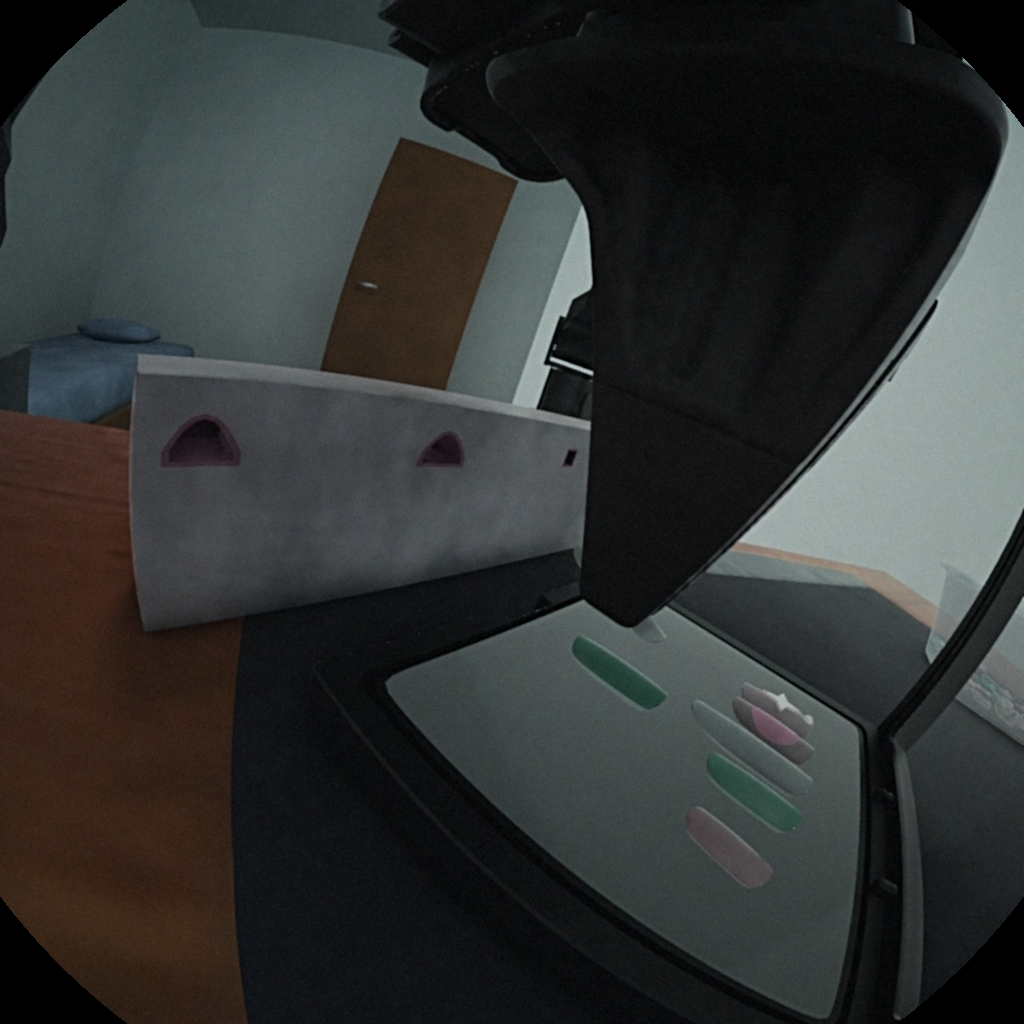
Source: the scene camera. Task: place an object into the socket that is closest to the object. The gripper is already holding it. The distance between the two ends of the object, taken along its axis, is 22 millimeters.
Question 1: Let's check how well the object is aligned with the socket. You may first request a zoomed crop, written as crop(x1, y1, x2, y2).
crop(350, 330, 720, 700)
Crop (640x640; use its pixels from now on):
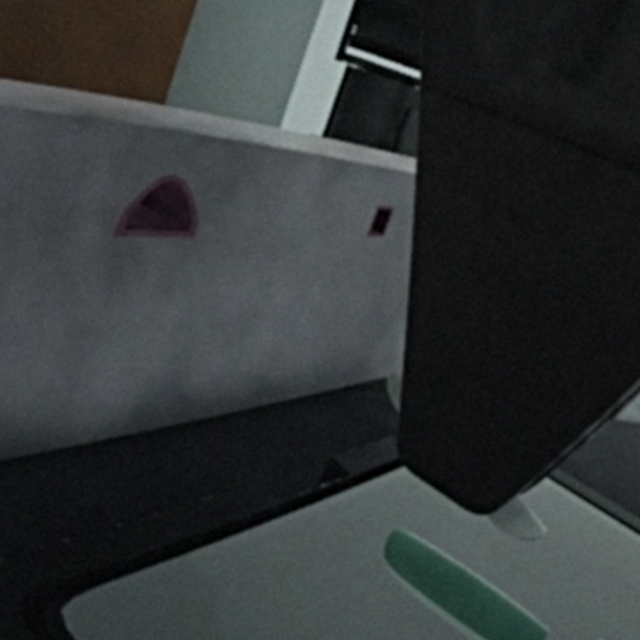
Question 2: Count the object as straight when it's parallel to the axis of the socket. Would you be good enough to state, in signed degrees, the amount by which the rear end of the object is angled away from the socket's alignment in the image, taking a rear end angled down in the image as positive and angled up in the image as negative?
+15°
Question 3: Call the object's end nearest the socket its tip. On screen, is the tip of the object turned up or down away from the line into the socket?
up
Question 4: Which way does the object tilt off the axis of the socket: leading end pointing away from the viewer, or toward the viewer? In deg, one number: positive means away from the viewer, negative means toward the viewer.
-5
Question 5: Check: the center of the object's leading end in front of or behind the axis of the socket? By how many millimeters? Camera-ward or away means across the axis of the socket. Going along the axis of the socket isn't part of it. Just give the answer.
Behind, 6.0 mm
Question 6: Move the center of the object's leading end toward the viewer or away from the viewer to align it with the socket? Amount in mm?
Toward, 6.0 mm
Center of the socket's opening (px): (164, 205)
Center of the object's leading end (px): (391, 374)
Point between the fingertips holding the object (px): (467, 487)
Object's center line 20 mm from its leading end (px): (527, 521)
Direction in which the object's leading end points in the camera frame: [-0.60, -0.67, 0.45]
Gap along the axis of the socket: 33.1 mm
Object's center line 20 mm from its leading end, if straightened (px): (559, 477)
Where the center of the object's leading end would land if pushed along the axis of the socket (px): (180, 245)
